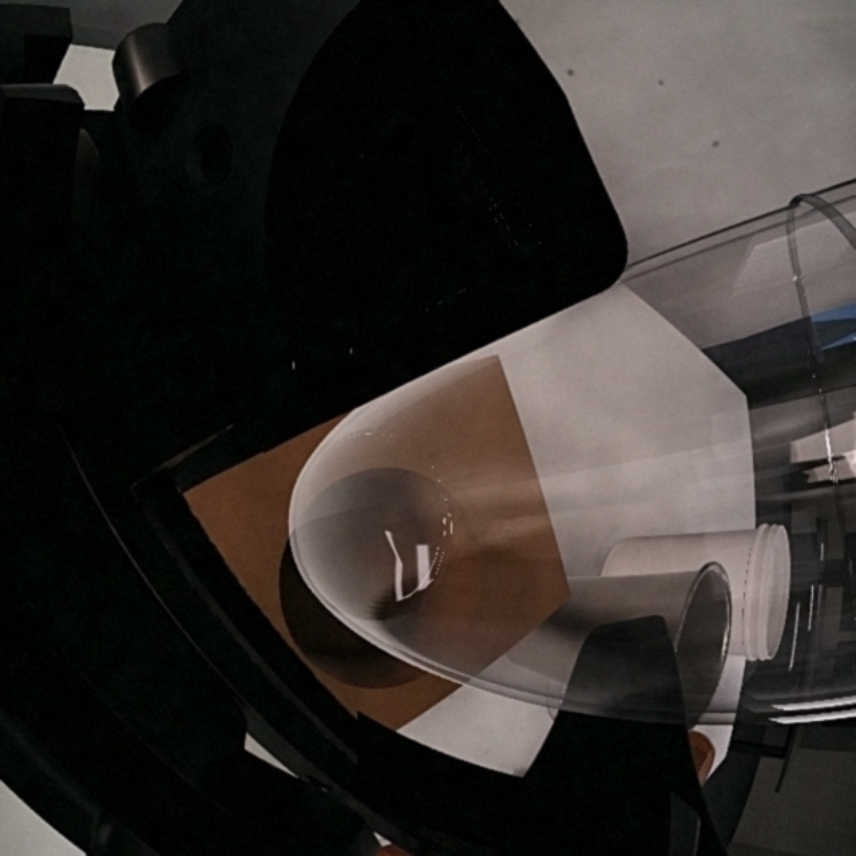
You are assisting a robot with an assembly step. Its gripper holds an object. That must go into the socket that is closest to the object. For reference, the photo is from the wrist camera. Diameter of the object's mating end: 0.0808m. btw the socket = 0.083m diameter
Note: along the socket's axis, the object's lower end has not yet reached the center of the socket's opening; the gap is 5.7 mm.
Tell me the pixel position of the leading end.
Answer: (375, 525)
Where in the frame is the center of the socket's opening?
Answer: (392, 581)
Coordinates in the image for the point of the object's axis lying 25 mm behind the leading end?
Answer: (425, 521)
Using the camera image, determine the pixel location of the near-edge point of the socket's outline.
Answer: (281, 560)
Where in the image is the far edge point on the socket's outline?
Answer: (480, 592)
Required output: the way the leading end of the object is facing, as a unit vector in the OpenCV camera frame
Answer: [-0.67, 0.21, 0.71]
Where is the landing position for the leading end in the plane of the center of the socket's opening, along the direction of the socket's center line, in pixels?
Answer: (368, 524)
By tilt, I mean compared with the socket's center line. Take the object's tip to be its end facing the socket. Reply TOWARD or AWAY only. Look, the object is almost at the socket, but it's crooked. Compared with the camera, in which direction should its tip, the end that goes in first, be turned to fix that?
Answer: AWAY
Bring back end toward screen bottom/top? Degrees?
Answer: Toward screen bottom, 6°
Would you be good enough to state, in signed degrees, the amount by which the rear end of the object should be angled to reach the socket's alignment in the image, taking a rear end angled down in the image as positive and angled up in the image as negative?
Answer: +6°
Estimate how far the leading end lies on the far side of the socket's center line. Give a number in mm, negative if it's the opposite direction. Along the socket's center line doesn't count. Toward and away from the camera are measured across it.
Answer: -13.9
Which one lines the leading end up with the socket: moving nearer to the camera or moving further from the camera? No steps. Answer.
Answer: Further
